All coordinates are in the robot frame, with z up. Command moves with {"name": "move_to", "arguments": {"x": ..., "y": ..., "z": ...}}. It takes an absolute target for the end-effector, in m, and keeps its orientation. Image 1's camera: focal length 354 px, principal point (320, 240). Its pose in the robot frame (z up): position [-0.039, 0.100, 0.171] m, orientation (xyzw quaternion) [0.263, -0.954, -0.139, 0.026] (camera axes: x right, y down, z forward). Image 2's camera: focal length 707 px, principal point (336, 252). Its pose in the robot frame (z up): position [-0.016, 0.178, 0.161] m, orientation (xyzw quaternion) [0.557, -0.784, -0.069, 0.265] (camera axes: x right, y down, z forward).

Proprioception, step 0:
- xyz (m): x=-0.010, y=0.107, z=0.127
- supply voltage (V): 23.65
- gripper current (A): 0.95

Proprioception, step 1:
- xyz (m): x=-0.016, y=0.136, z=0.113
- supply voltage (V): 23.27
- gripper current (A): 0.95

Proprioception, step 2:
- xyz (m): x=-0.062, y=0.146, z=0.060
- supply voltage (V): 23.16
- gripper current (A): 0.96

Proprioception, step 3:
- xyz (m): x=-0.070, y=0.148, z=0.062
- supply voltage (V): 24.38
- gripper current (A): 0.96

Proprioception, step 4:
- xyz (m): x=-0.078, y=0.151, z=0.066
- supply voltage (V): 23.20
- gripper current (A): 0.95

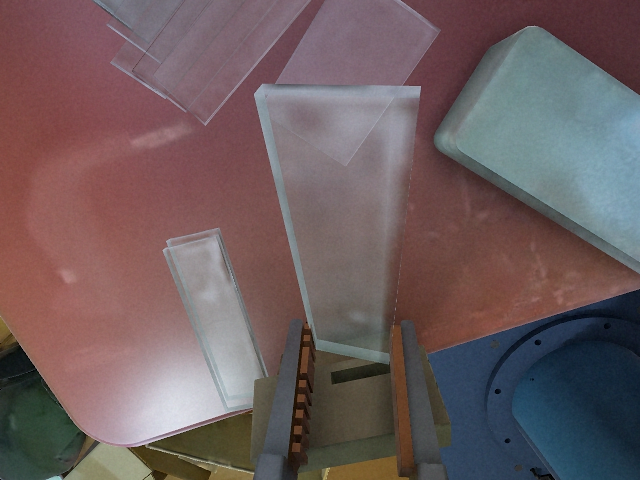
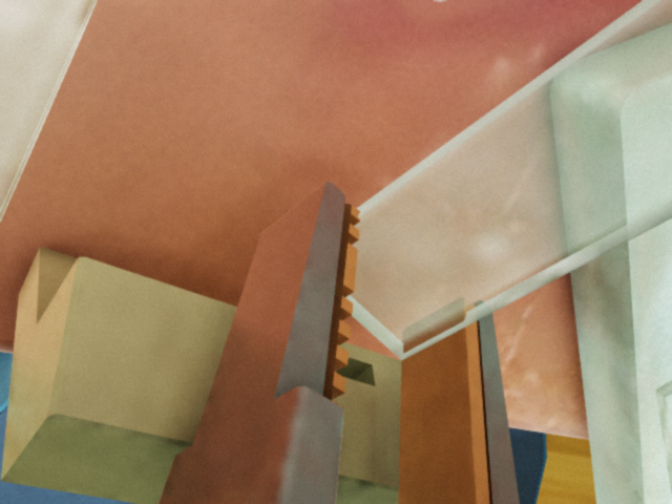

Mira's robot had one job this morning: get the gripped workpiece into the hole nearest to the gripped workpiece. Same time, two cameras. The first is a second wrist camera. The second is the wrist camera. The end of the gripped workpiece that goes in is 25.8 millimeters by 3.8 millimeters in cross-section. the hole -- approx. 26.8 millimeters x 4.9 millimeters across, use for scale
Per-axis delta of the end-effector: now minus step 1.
x=-0.062, y=0.015, z=-0.047

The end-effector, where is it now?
x=-0.078, y=0.151, z=0.066

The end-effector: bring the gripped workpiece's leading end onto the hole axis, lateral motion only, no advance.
{"name": "move_to", "arguments": {"x": -0.080, "y": 0.149, "z": 0.066}}

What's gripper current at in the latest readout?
0.95 A
